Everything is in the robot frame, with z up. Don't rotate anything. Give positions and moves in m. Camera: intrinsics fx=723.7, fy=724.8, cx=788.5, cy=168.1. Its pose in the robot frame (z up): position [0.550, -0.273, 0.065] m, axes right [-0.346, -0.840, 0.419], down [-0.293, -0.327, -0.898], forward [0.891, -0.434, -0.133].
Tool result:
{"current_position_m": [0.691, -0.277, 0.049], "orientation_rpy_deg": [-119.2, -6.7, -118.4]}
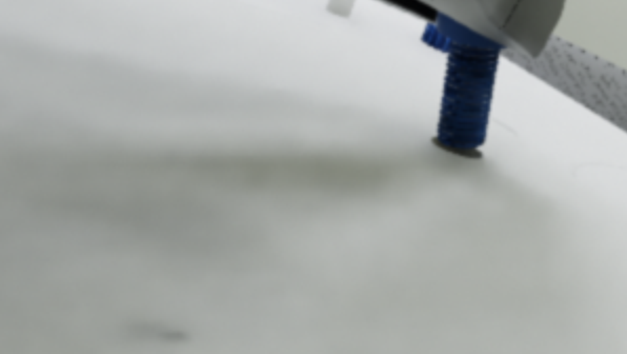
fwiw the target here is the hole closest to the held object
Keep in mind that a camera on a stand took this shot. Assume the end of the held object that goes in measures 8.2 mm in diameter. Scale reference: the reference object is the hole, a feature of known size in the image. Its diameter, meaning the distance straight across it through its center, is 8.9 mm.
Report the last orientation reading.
[-119.2, -6.7, -118.4]
